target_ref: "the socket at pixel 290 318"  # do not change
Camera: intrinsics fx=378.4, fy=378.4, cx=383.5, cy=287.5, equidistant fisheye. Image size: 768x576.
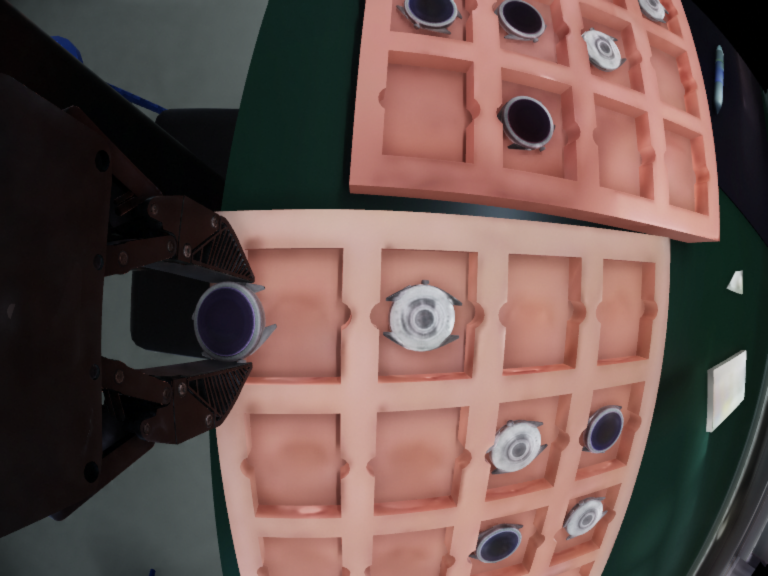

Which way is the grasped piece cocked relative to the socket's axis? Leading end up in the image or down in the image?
Down

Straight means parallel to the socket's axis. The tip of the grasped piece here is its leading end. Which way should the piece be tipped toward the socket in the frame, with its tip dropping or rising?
rising

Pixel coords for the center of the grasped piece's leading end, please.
(233, 322)

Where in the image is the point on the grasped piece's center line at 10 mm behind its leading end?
(224, 321)

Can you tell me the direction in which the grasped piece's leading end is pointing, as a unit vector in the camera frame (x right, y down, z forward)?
[0.11, 0.11, 0.99]

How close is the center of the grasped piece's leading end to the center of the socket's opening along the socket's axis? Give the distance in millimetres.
Can't tell exactly from nearly end-on: probably 5 to 28 mm. A side view would help.

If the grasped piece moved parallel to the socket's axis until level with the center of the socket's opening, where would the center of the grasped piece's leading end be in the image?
(241, 317)

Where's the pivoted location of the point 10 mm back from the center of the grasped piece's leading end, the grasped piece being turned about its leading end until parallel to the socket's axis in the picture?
(228, 324)

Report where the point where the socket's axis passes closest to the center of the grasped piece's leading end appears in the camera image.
(287, 322)

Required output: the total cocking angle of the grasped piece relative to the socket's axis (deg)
17°
